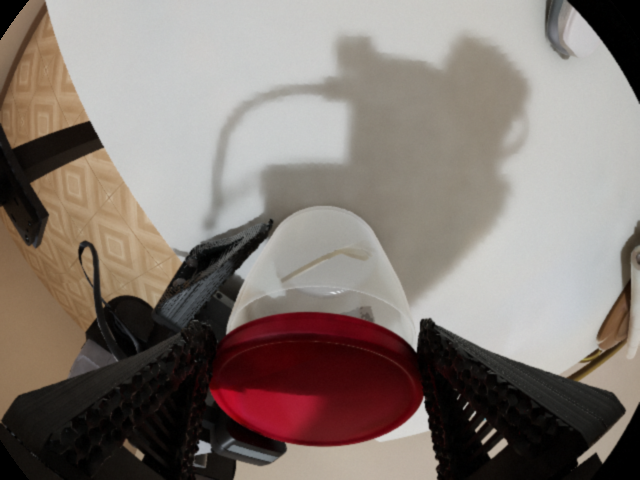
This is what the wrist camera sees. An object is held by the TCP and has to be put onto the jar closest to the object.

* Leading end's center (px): (315, 391)
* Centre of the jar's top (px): (320, 355)
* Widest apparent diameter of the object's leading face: 210 px
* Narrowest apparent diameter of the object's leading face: 121 px
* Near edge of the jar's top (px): (323, 284)
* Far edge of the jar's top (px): (318, 395)
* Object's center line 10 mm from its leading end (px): (314, 408)
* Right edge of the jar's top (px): (413, 354)
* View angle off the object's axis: 56°
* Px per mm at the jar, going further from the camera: 1.1
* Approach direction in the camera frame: [0.03, -0.52, 0.86]
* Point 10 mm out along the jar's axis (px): (319, 373)
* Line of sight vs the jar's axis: 57°
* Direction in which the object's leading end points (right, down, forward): [0.05, -0.39, 0.92]
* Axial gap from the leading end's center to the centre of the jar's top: 15.0 mm
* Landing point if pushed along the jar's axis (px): (317, 365)
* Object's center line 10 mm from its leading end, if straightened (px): (314, 410)
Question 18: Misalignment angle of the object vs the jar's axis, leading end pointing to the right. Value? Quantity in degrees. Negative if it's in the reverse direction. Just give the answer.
+1
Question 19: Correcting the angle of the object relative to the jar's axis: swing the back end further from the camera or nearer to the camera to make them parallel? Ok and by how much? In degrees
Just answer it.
8° further
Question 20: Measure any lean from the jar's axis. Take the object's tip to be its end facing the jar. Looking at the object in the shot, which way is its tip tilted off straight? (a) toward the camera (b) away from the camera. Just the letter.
b
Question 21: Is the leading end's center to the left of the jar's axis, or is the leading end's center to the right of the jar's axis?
Left
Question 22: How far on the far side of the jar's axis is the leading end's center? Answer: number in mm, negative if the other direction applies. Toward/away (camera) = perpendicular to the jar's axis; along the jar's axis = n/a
+8.7
